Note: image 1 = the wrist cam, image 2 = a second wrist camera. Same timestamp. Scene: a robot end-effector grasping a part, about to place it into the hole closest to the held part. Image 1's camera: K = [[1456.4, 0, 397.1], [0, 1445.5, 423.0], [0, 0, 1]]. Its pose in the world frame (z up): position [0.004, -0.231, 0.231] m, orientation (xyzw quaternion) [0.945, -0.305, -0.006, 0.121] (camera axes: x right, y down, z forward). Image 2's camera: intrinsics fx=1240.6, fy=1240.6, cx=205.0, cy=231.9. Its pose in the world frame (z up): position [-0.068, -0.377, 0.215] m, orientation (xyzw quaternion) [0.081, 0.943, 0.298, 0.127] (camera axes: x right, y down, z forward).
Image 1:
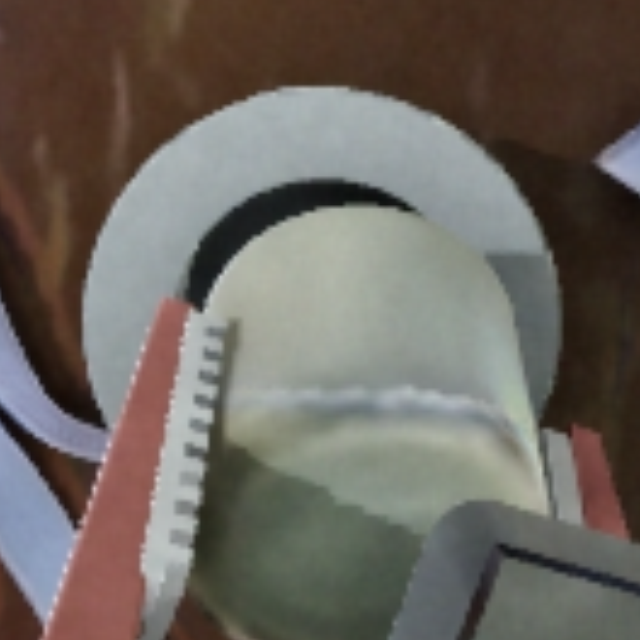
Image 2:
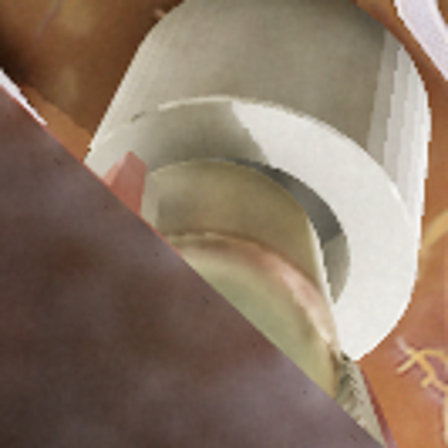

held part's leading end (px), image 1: (358, 340)
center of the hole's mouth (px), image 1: (324, 332)
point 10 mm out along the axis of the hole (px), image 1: (325, 346)
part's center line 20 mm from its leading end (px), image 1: (360, 432)
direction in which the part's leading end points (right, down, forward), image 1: [-0.03, -0.56, 0.83]
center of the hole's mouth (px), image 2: (236, 253)
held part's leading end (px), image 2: (207, 268)
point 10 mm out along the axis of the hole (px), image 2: (226, 289)
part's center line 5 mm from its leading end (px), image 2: (206, 278)
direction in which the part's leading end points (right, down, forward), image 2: [0.02, -0.30, 0.95]
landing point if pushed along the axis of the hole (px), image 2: (214, 244)
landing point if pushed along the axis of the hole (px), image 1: (356, 330)
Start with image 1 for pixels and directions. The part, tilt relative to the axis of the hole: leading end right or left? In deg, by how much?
2 degrees right
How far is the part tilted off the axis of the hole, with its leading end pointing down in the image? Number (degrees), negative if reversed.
-21
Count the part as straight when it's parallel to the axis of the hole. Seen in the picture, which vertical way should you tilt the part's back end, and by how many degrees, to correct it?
Up, 21°
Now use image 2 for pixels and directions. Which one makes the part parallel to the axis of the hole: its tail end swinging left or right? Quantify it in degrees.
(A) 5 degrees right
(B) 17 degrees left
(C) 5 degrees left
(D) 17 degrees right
C
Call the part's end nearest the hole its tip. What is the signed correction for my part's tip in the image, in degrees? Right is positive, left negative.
5°
